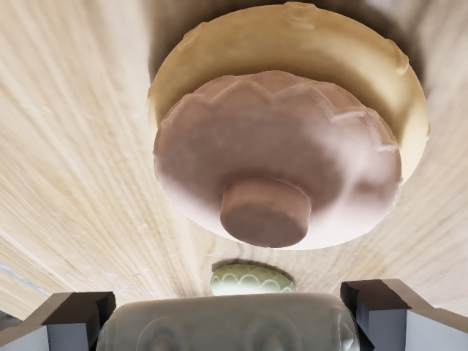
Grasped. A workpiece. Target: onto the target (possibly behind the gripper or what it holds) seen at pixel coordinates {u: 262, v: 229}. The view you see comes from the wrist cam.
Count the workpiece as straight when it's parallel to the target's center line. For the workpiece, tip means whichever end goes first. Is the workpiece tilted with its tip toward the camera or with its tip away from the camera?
It's tilted 15° with its tip toward the camera.

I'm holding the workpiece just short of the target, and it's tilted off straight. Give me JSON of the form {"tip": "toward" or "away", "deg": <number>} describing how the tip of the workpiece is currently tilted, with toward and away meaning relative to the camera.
{"tip": "toward", "deg": 15}

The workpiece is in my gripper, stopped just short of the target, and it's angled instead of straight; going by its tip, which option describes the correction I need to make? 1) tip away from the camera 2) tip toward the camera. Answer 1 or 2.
1

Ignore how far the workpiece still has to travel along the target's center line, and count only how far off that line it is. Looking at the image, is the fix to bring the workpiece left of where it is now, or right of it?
The fix is to bring it right.

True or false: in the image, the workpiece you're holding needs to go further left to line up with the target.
False

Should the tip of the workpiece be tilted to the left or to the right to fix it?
The tip should be tilted to the right.

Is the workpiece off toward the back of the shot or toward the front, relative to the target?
Toward the back
